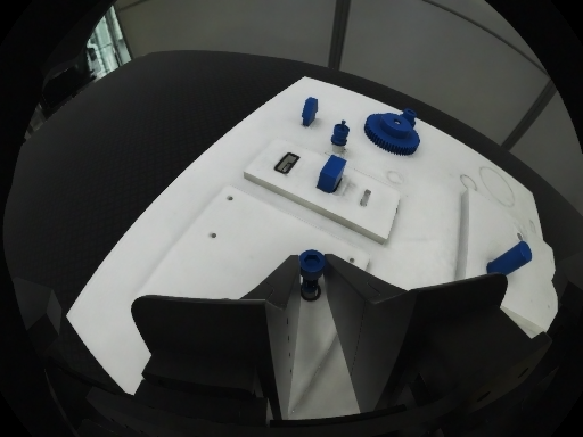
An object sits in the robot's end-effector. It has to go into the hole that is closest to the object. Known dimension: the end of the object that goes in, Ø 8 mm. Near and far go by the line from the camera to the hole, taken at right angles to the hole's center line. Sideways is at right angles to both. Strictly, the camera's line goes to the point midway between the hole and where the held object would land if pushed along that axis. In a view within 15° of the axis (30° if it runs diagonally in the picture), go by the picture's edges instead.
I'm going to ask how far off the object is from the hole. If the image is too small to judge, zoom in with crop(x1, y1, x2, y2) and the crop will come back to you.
crop(230, 210, 350, 330)
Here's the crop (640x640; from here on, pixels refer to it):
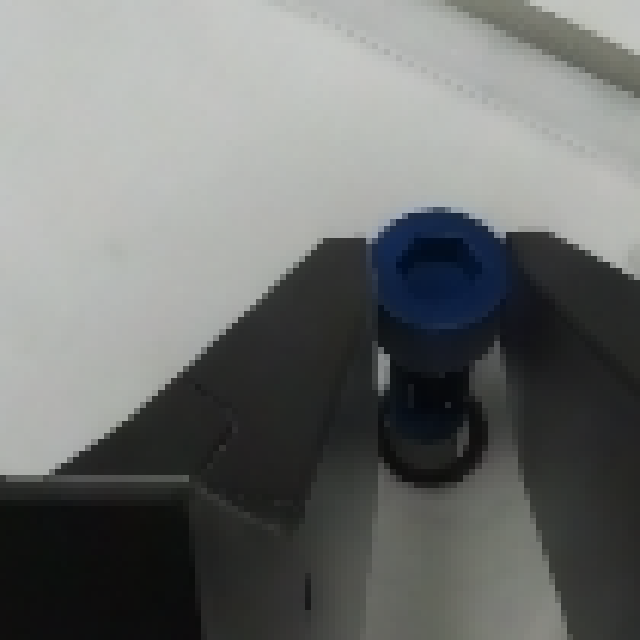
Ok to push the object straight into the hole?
No. Tilt the object's rear end 9 degrees to the right and 7 degrees nearer to the camera, pivoting on its bottom. Shift the object 1.0 mm to the right and 1.3 mm nearer to the camera. Then slide it straight in.
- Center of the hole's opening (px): (428, 429)
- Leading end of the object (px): (427, 410)
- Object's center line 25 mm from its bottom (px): (437, 284)
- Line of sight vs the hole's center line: 17 degrees
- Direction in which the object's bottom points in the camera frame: [0.03, 0.68, 0.73]
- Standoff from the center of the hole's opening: 1.4 mm
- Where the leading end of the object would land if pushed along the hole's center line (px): (425, 414)
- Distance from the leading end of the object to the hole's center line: 1.6 mm
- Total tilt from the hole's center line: 12 degrees
